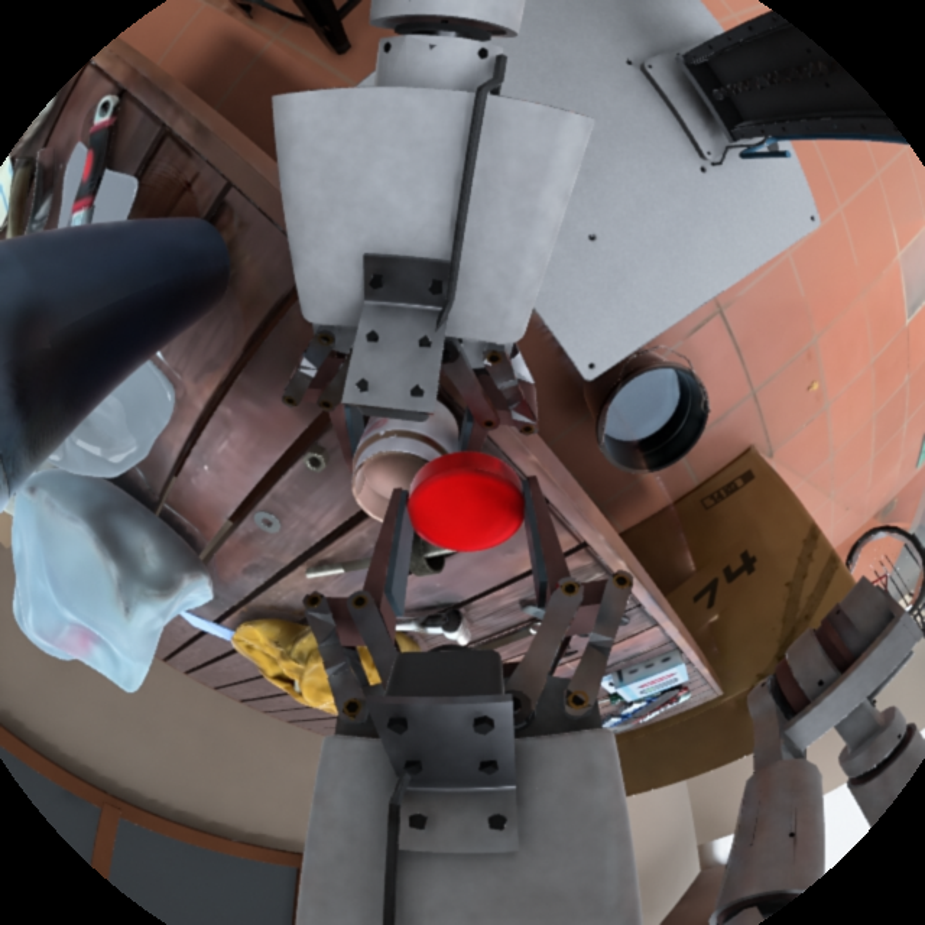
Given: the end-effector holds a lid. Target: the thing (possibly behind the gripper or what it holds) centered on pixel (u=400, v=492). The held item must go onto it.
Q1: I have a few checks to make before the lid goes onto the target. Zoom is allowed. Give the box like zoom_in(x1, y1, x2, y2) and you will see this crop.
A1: zoom_in(210, 320, 590, 700)
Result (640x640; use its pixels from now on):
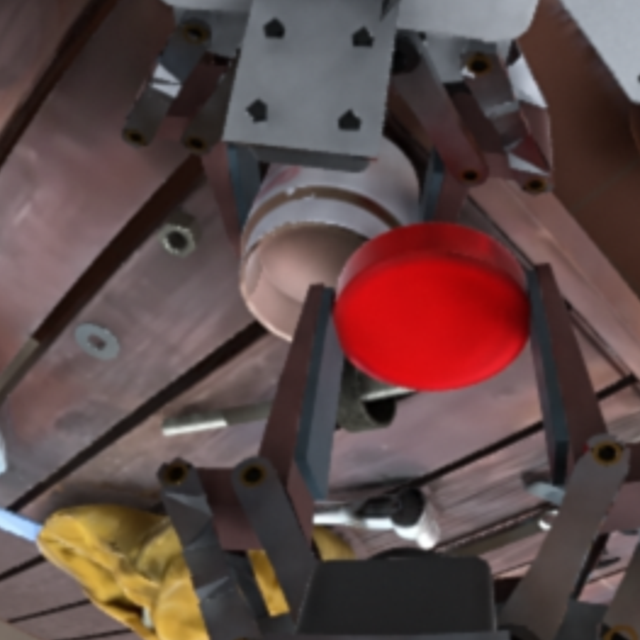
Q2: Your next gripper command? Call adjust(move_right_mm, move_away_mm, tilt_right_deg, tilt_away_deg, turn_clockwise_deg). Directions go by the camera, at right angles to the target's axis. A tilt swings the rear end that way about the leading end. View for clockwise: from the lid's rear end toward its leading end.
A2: adjust(-33.2, 4.4, 0, -1, 0)
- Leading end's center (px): (432, 299)
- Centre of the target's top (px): (320, 291)
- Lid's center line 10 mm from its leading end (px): (432, 323)
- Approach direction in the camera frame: [0.01, -0.59, 0.81]
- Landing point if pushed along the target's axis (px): (432, 292)
